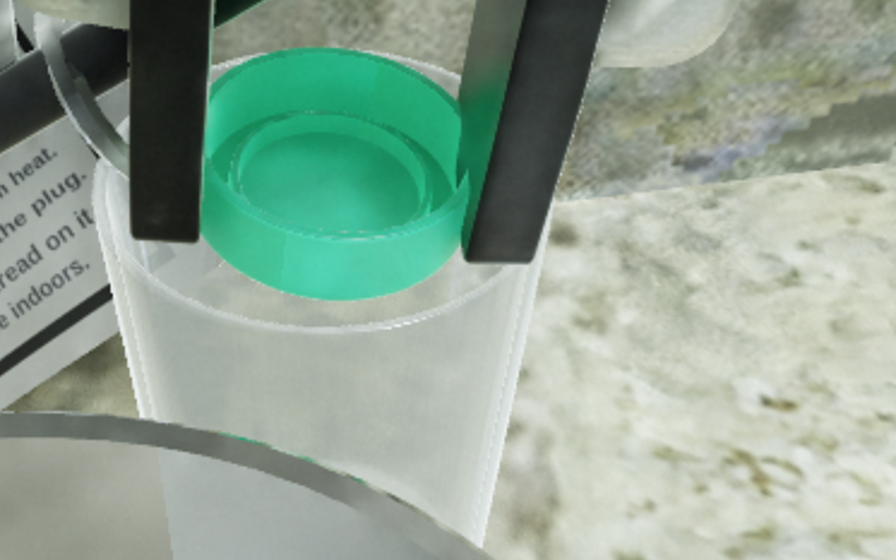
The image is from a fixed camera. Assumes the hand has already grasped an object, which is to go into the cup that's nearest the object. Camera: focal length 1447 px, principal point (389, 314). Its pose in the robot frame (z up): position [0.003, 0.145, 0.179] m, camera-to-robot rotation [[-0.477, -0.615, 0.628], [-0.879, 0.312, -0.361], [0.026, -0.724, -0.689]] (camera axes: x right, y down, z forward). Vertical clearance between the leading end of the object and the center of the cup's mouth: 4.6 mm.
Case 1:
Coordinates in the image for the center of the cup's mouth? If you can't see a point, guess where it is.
(324, 174)

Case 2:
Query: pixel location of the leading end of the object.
(328, 202)

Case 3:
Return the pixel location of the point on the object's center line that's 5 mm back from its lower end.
(333, 168)

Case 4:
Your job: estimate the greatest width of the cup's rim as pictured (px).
436 px

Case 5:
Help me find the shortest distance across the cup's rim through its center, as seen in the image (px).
270 px

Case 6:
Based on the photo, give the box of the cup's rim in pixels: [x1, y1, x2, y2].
[106, 53, 542, 323]

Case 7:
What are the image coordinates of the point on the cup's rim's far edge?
(324, 52)

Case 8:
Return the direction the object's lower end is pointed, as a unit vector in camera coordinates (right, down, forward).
[-0.13, 0.67, 0.73]

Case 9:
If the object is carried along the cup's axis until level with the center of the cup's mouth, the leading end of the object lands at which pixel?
(328, 235)

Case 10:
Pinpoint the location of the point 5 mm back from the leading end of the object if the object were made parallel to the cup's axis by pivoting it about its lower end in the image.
(328, 165)

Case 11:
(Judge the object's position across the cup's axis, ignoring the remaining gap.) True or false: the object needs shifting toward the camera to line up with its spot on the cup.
False

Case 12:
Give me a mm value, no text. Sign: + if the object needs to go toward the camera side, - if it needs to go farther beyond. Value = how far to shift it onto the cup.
-10.8

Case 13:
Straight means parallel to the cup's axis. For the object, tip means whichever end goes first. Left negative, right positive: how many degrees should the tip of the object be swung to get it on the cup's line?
6°

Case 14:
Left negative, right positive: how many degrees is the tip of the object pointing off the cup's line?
-6°

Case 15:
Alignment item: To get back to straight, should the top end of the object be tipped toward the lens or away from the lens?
The top end should be tipped 4° away from the lens.

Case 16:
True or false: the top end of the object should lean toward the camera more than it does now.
False

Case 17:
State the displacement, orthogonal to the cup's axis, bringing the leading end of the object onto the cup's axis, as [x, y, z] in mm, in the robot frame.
[9.9, -4.5, 0.0]

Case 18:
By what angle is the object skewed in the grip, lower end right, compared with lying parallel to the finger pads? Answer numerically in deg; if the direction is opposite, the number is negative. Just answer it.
0

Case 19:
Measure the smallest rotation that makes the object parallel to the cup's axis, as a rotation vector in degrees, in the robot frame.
[-3, 6, 0]

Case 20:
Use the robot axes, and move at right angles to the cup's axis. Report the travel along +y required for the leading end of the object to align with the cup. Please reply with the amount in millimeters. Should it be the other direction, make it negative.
-4.5

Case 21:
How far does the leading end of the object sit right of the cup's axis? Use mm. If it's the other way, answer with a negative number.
0.4
